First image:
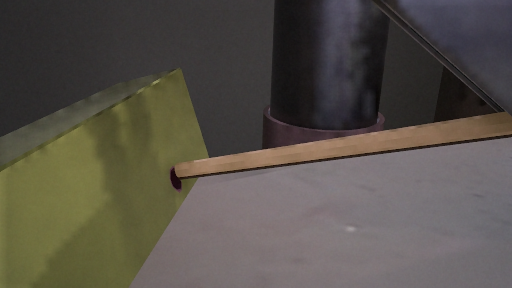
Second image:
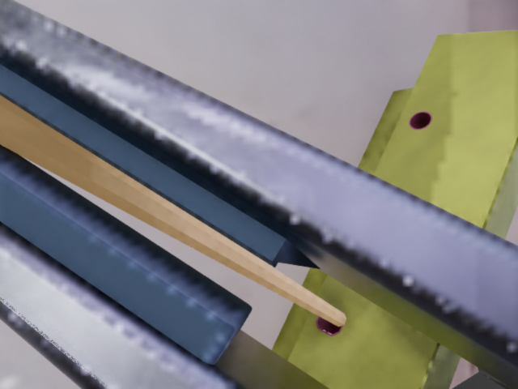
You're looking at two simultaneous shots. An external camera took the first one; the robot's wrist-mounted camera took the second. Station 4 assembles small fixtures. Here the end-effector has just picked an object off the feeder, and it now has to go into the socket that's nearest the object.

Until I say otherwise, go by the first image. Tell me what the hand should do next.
Swing the object's tail end 3.2° toward the top of the picture, pivoting on its leading end. Shift the object 2.4 mm toward the bottom of the picture and 2.9 mm to the far side. Then guide it straight in.
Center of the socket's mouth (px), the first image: (175, 180)
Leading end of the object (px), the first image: (177, 172)
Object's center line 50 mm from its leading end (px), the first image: (335, 149)
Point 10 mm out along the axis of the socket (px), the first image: (204, 174)
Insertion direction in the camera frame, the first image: [-0.96, 0.20, 0.21]
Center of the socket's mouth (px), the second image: (330, 321)
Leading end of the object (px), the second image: (338, 318)
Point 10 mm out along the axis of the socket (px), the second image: (315, 314)
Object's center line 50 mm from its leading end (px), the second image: (239, 260)
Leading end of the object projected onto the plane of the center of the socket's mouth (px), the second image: (341, 320)
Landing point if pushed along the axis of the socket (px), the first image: (170, 173)
